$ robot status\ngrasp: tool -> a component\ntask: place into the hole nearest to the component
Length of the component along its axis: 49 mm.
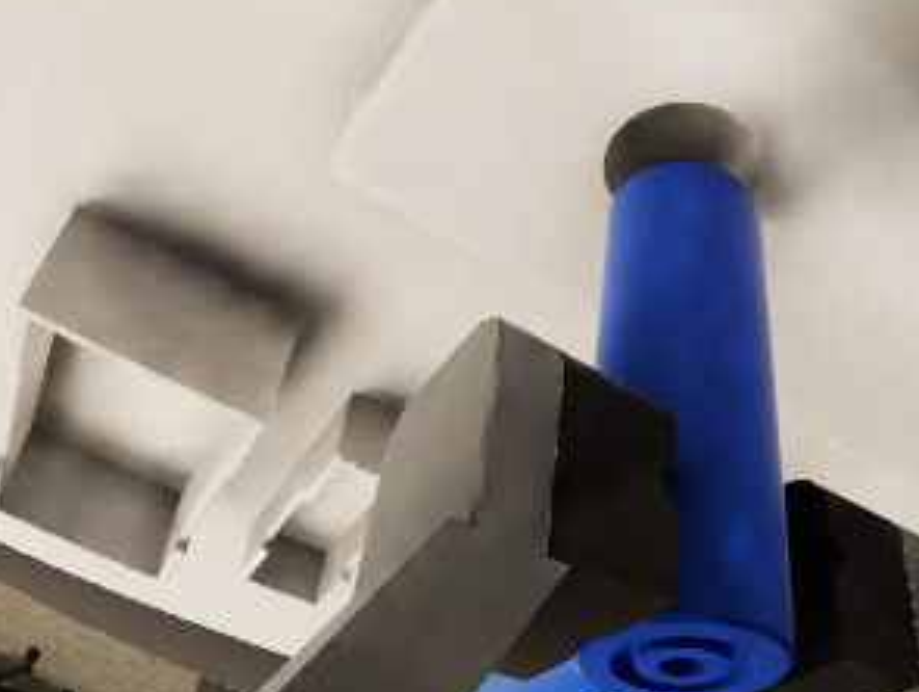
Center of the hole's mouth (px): [683, 169]
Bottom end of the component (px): [684, 220]
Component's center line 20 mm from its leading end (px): [684, 362]
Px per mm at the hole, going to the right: 9.4
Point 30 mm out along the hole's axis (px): [694, 385]
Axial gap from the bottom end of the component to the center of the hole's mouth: 4 mm
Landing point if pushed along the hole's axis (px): [683, 195]
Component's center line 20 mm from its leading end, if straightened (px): [691, 362]
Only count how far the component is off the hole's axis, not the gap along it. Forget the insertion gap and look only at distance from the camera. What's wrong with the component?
Too far from the camera.
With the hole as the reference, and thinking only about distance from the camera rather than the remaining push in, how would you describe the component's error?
Further from the camera than the target
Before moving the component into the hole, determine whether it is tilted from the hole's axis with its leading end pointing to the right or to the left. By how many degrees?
Right, 2°
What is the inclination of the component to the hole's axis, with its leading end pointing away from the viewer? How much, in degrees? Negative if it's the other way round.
0
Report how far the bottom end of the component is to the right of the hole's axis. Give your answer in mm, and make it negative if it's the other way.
0
